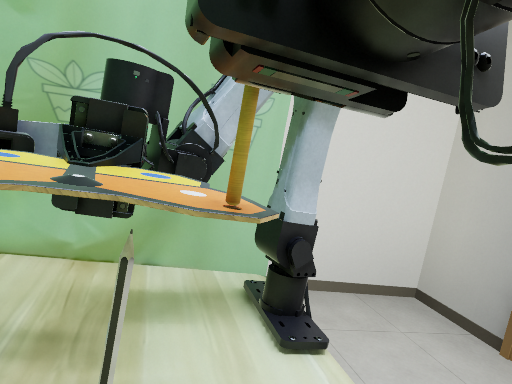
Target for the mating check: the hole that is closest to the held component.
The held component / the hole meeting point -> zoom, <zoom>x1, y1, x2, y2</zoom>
<zoom>180, 140, 280, 240</zoom>
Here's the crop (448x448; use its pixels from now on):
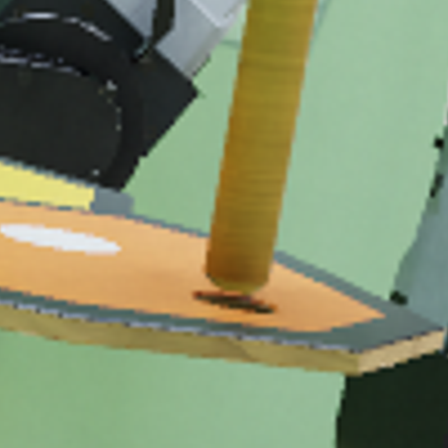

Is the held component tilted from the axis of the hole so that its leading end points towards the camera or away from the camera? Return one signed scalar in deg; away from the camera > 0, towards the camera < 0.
0
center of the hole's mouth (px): [235, 302]
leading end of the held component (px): [234, 289]
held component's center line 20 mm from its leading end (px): [262, 123]
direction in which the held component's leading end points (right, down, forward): [-0.17, 0.98, 0.12]
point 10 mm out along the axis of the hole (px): [250, 220]
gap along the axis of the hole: 1.3 mm
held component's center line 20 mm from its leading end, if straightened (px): [264, 123]
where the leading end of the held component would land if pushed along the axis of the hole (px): [232, 300]
